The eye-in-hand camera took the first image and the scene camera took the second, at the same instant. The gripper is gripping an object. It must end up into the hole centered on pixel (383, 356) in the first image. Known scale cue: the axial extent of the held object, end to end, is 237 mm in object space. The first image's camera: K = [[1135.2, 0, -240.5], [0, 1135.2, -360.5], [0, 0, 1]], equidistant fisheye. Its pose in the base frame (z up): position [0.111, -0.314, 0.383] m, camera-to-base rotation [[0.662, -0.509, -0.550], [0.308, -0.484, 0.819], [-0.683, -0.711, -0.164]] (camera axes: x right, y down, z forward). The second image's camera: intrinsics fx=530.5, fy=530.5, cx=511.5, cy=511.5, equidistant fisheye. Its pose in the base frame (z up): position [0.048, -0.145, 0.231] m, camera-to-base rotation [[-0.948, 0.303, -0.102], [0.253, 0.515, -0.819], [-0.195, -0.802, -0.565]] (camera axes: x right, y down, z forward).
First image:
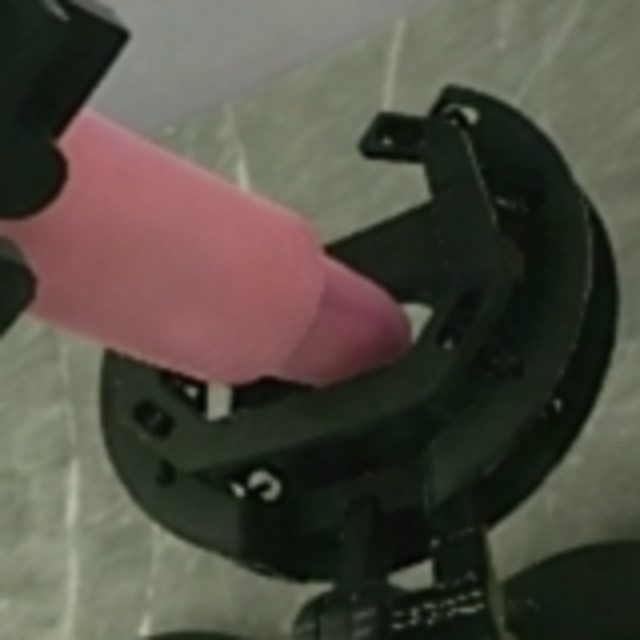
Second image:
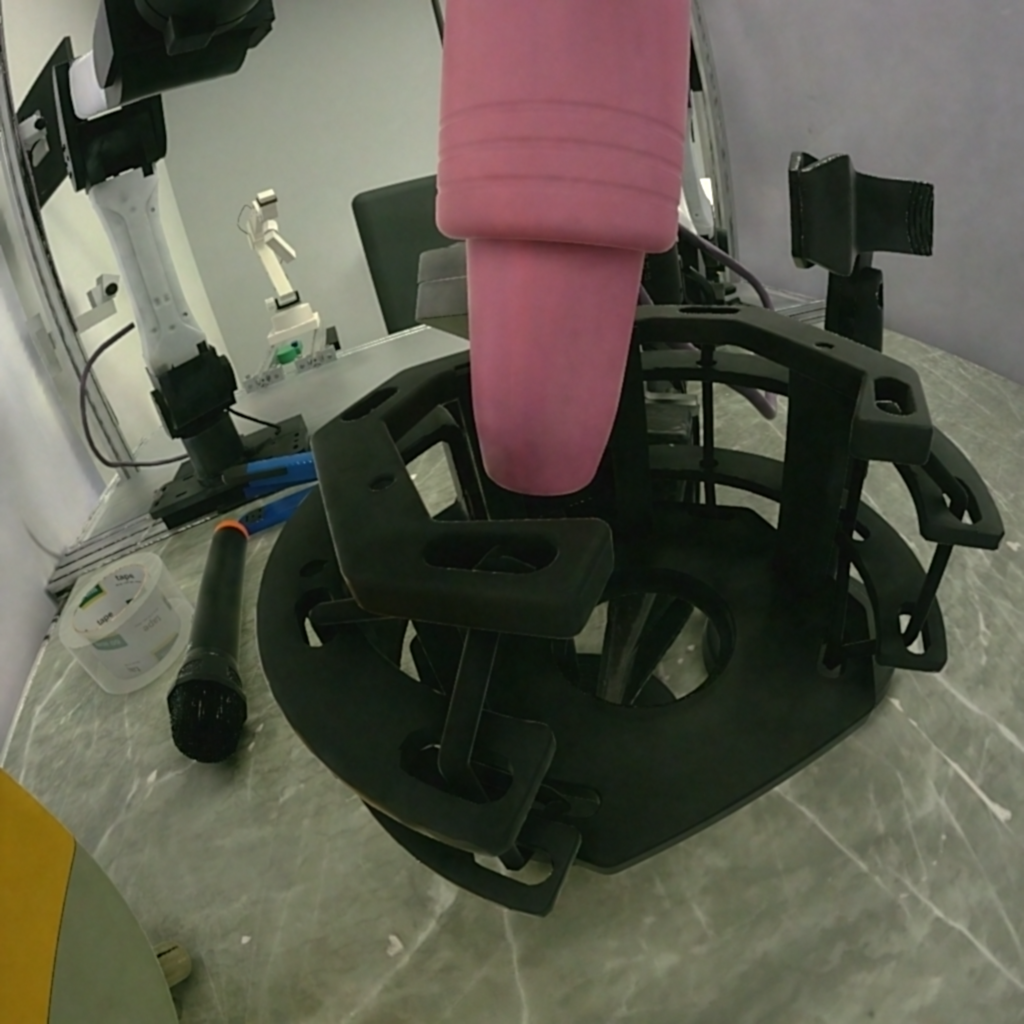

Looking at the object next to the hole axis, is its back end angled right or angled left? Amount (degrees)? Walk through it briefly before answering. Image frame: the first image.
Leading end at [380, 346]
50 mm back along its center line: [196, 275]
If it were straight, that would be at [262, 234]
The difference has a component of 76.7 px left
At about 6.3 px/mm, that's 76.7 / 6.3 = 12.2 mm
Its back end leans asin(12.2 / 50) = 14° that way, so its leading end points right
Answer: left, 14°
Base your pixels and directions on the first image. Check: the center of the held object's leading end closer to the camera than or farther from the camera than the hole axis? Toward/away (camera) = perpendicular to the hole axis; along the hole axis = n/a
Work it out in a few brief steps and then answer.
The first image: leading end at [380, 346], hole at [383, 356]
The second image: leading end at [539, 475], hole at [642, 626]
Let g be the gap along the axis, d the offset away from the first image's camera, and s the offset to the right in the first image
s ≈ 1.0 mm
In the first image it looks 1.9 mm out along the axis: 0.54 g + 0.84 d = 1.9
In the second image it looks 23.5 mm out along the axis: 0.66 g - 0.37 d - 0.66 s = 23.5
Solving: g = 27.8 mm, d = -15.6 mm
Answer: closer
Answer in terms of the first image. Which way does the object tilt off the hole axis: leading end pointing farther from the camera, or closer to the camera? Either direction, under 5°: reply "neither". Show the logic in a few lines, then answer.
Leading end at [380, 346]
50 mm back along its center line: [196, 275]
If it were straight, that would be at [262, 234]
The difference has a component of 25.4 px farther from the camera
At about 4.35 px/mm, that's 25.4 / 4.35 = 5.8 mm
Its back end leans asin(5.8 / 50) = 7° that way, so its leading end points closer to the camera
Answer: closer
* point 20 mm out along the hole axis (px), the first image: [347, 322]
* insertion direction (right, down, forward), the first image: [0.68, 0.71, 0.16]
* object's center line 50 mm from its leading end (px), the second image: [561, 133]
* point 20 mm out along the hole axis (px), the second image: [637, 537]
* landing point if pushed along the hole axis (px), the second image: [564, 602]
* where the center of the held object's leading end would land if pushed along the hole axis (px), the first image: [429, 393]
